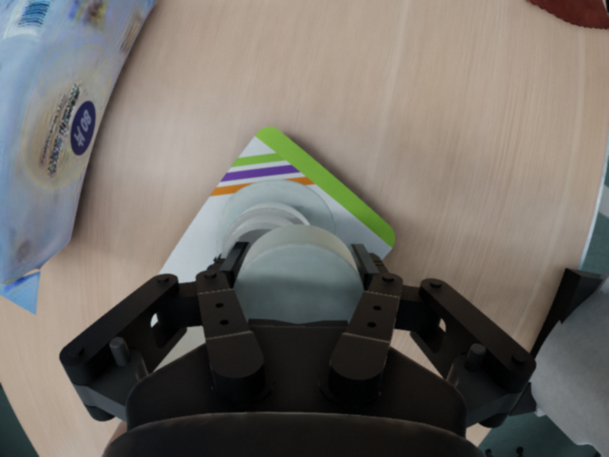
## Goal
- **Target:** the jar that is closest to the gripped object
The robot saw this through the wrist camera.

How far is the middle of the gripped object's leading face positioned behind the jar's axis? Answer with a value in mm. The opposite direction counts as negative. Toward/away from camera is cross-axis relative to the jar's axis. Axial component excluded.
0.5
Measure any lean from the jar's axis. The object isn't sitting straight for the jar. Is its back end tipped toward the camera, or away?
Away
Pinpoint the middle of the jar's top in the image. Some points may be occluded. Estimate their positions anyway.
(264, 267)
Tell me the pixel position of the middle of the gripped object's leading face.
(299, 279)
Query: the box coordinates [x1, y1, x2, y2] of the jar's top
[219, 223, 310, 308]
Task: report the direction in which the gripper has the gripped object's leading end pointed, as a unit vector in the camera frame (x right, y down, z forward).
[-0.01, -0.32, 0.95]
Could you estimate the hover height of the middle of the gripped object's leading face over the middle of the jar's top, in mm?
5.3 mm
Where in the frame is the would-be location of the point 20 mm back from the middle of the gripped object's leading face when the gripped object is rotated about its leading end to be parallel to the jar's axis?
(298, 298)
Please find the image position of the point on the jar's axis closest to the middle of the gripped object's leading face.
(263, 272)
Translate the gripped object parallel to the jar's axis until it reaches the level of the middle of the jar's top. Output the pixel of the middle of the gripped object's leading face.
(299, 274)
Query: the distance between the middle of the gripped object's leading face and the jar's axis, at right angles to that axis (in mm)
16.8 mm
